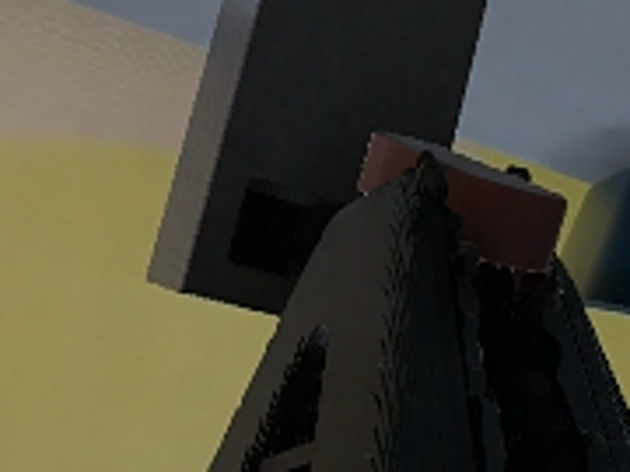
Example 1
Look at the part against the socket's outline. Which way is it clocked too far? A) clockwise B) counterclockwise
B

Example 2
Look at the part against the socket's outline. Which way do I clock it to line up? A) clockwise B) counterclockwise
A

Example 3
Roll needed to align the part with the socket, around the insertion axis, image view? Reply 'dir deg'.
cw 4

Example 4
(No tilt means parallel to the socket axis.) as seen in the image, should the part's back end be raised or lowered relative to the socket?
it should be raised.

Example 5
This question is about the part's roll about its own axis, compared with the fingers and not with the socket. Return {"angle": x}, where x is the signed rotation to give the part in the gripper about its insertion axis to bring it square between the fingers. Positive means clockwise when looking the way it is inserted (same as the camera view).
{"angle": 7}

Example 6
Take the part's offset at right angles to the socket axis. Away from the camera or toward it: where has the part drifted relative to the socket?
Away from it

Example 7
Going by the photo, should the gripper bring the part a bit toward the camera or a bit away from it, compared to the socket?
A bit toward the camera, 4.1 mm.

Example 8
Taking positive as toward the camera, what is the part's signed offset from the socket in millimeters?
-4.1 mm

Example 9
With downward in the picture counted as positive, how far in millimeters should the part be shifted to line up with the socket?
+7.4 mm

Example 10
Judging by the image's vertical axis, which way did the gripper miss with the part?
Up

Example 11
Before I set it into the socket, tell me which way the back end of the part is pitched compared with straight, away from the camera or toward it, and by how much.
Toward the camera by 4°

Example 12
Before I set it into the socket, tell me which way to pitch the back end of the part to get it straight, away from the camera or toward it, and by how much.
Away from the camera by 4°

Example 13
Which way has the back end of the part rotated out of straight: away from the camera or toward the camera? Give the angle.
Toward the camera, 4°
